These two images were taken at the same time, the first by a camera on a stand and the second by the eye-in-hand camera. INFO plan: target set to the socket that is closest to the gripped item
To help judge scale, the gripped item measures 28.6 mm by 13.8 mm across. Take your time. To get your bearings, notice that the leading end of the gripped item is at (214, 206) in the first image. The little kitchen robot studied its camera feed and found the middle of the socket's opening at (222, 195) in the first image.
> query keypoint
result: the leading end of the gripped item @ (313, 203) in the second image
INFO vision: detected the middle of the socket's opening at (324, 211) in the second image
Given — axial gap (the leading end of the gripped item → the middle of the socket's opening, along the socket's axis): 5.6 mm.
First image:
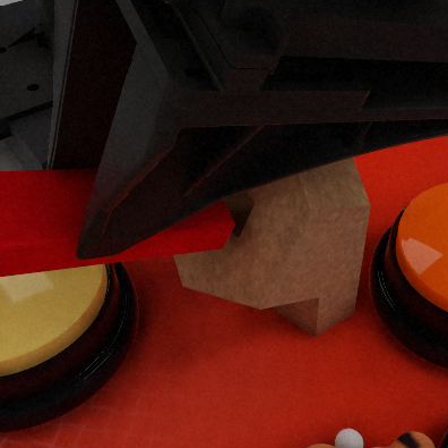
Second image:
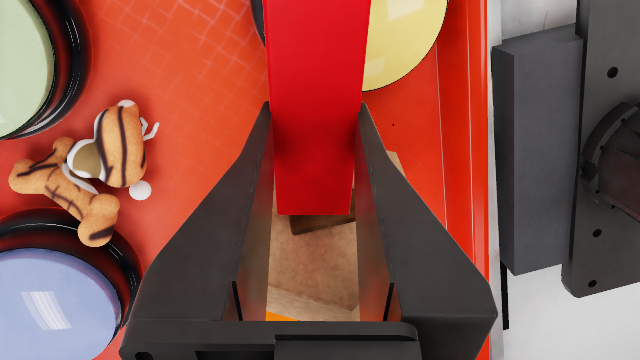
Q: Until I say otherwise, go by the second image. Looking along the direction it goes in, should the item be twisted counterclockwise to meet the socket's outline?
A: Yes.
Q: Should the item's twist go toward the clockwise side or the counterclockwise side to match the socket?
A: counterclockwise
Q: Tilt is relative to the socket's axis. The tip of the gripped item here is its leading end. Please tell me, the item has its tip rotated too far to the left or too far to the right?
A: Too far to the left.
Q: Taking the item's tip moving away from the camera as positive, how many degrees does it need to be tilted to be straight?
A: 9°
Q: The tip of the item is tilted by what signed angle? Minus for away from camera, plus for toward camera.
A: +9°
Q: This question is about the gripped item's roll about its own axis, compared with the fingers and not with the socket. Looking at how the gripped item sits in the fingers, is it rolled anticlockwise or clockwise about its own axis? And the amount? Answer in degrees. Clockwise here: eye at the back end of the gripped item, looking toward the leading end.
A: Anticlockwise, 1°
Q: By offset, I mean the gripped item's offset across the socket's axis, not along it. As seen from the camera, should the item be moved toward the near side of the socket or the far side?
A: near
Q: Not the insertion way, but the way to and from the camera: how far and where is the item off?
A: 1.2 mm too far from the camera
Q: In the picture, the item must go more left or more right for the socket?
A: More right
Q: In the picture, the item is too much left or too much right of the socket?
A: Too much left
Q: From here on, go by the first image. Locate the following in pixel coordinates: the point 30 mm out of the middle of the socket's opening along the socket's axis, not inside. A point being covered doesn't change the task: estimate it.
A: (149, 197)
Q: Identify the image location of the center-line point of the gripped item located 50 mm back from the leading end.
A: (64, 218)
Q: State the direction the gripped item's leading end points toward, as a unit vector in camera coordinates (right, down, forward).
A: [0.75, -0.09, 0.65]
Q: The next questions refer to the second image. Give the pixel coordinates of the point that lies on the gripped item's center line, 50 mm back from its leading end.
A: (314, 102)
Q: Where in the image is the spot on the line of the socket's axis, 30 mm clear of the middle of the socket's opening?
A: (319, 168)
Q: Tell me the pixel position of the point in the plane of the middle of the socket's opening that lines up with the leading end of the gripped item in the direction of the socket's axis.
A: (314, 210)
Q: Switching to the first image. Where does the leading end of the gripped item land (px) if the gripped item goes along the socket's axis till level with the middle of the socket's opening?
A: (227, 205)
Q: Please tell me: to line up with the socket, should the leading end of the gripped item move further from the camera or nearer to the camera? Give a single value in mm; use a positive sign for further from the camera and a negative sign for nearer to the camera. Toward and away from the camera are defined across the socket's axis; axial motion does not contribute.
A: 2.3
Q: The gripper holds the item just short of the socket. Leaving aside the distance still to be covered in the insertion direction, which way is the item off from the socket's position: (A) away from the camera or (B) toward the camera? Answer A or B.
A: B
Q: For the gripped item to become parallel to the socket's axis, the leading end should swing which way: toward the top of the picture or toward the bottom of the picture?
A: Down
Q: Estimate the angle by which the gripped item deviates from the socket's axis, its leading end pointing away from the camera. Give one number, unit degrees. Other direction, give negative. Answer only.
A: -11
